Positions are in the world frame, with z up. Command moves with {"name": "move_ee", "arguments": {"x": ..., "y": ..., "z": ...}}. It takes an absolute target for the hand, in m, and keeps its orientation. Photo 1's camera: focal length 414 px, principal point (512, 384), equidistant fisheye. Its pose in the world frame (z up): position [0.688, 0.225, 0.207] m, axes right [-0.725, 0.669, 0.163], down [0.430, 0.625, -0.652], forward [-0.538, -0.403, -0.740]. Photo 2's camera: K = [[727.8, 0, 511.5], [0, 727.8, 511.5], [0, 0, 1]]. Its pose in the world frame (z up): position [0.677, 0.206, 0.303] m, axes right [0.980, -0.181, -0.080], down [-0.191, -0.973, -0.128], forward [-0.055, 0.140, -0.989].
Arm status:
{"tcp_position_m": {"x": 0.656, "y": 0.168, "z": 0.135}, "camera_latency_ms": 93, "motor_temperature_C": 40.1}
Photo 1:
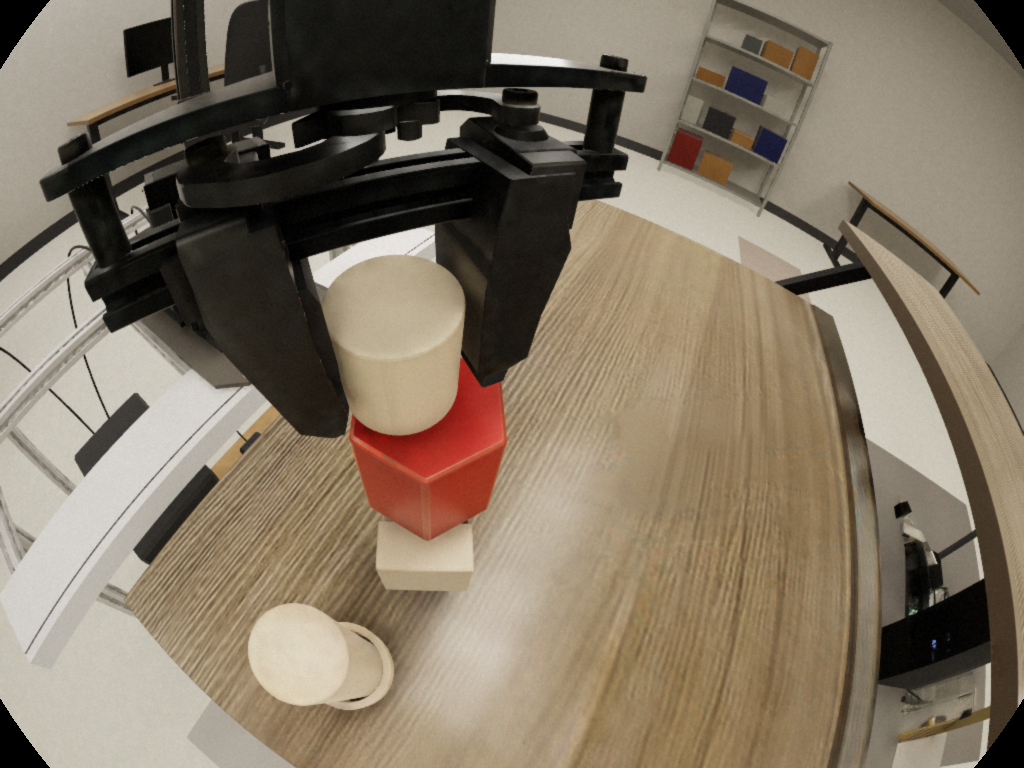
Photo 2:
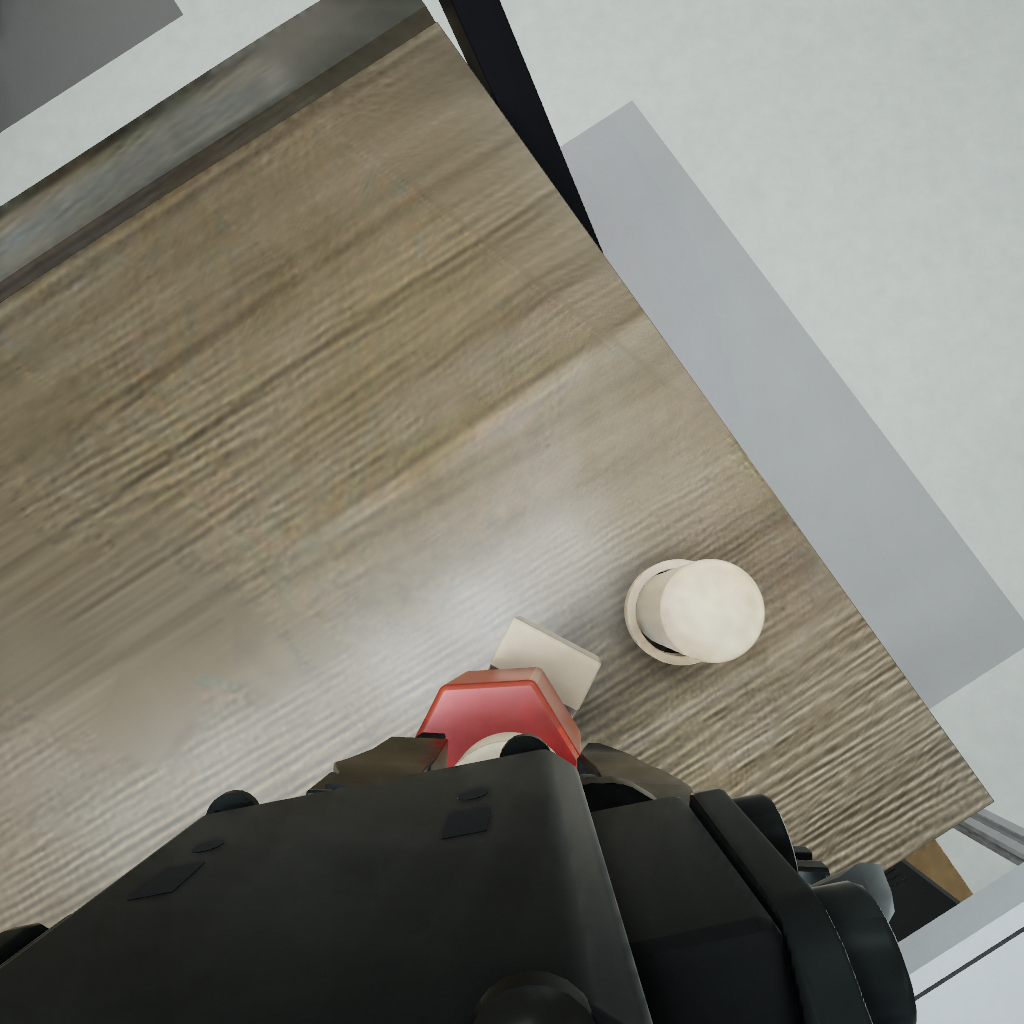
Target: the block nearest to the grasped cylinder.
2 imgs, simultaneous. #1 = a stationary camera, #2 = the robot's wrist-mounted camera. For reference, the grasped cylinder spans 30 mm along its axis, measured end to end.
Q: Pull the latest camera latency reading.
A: 93 ms
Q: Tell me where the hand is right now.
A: {"x": 0.656, "y": 0.168, "z": 0.135}
